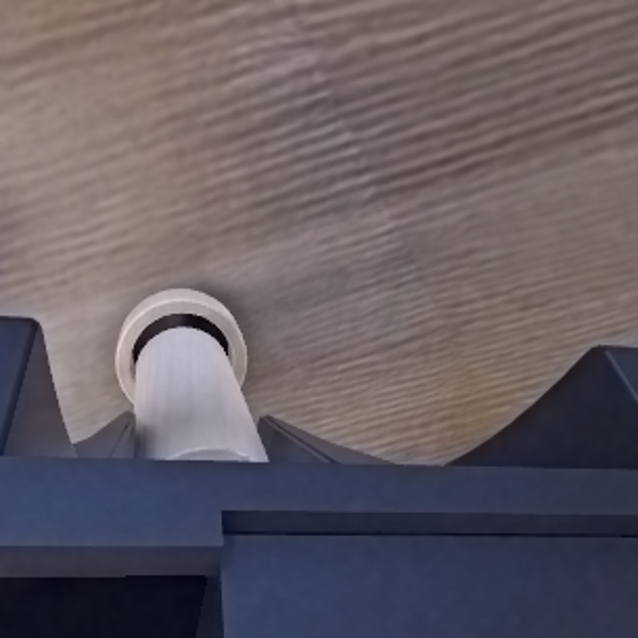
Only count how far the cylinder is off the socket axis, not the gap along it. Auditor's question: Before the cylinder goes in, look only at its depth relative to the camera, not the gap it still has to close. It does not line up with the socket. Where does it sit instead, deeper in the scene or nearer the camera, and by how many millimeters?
Deeper in the scene, 3 mm
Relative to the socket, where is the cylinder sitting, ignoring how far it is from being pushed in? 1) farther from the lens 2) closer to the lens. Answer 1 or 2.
1
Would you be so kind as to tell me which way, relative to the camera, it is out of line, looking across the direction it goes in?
Away from the camera
